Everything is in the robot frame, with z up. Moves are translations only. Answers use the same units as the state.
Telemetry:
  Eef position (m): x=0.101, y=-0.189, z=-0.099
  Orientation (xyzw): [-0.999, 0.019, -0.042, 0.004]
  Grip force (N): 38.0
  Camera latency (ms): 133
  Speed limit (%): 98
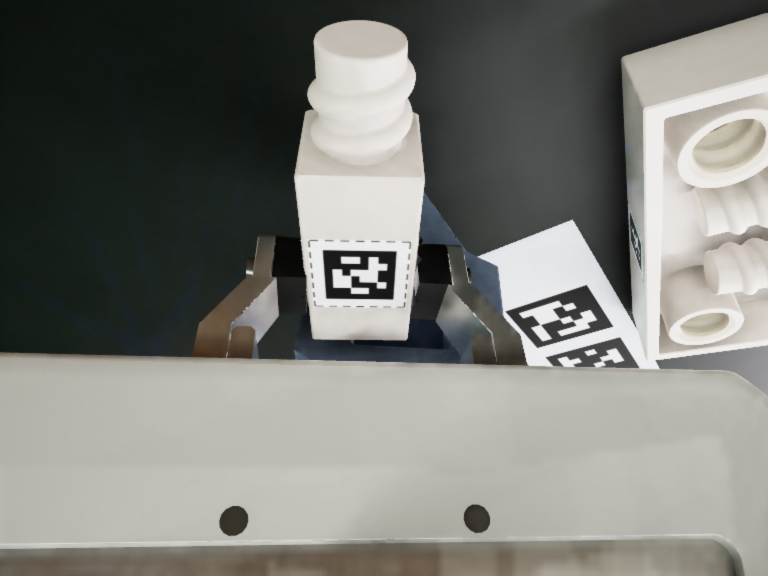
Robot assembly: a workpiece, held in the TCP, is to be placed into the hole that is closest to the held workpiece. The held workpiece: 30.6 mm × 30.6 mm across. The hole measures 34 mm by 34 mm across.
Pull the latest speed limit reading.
98%

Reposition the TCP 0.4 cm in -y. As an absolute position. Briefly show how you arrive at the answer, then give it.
Now at x=0.101, y=-0.189, z=-0.099
Move by x=0.000, y=-0.004, z=0.000
x: 0.101 + 0.000 = 0.101
y: -0.189 - 0.004 = -0.193
z: -0.099 + 0.000 = -0.099
So: x=0.101, y=-0.193, z=-0.099
